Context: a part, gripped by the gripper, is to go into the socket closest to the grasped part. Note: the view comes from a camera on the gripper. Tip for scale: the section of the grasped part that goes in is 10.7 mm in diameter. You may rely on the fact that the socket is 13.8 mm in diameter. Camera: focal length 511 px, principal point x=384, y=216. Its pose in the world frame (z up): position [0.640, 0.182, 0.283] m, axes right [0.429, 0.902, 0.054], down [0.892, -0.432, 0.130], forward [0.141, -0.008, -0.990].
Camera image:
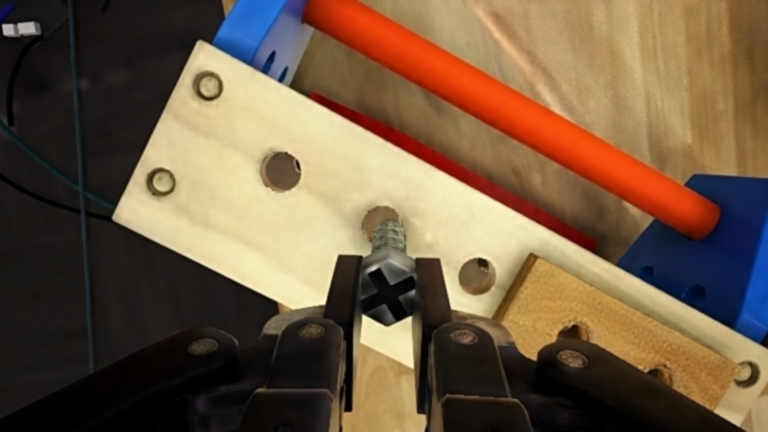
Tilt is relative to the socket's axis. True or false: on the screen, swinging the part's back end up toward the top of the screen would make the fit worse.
False
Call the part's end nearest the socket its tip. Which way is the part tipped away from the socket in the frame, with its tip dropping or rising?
rising
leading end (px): x=389, y=227
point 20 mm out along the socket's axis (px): x=385, y=234
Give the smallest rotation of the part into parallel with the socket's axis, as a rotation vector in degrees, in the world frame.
[-9, -8, 0]
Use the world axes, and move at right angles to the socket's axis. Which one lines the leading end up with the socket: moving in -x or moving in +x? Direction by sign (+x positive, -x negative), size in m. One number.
-0.0011
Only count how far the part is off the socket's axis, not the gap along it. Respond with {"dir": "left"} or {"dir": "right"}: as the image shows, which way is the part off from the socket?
{"dir": "right"}
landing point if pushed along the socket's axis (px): x=388, y=225
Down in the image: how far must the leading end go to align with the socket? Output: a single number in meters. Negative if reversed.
-0.0001
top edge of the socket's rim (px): x=382, y=206
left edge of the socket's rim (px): x=362, y=225
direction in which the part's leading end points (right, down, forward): [0.02, -0.32, 0.95]
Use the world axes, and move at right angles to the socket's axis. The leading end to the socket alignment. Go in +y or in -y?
-y
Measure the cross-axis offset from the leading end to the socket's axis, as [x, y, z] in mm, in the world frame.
[-1.1, -2.1, 0.0]
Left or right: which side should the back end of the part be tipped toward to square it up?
Right
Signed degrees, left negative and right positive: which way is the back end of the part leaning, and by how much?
-4°
